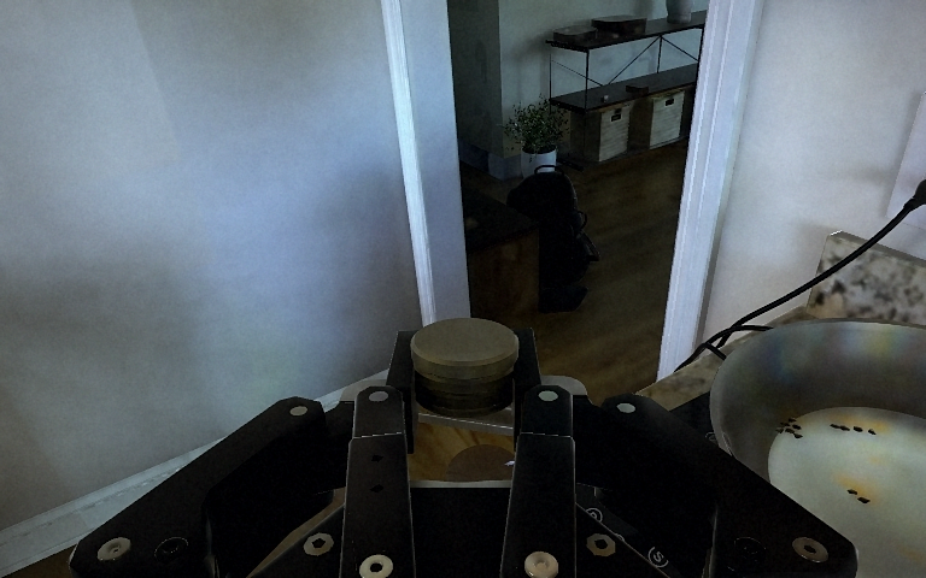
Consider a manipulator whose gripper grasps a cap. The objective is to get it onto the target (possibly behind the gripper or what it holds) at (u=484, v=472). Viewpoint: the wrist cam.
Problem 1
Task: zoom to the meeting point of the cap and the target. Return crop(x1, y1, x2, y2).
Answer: crop(310, 290, 550, 530)
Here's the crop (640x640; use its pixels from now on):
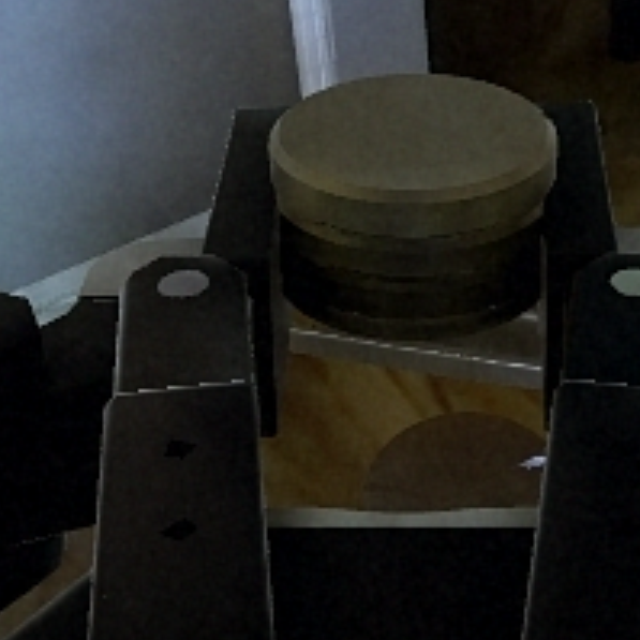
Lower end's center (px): (414, 265)
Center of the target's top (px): (464, 488)
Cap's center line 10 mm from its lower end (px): (413, 184)
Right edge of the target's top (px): (567, 479)
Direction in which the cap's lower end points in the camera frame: [0.01, 0.94, 0.35]
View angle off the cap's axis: 59.7 degrees
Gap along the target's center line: 36 mm
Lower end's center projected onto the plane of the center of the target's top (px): (434, 487)

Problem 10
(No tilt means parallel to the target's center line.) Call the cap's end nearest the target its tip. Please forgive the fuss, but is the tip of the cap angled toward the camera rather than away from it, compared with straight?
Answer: Yes

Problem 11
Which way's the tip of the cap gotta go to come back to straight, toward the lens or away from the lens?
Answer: Away
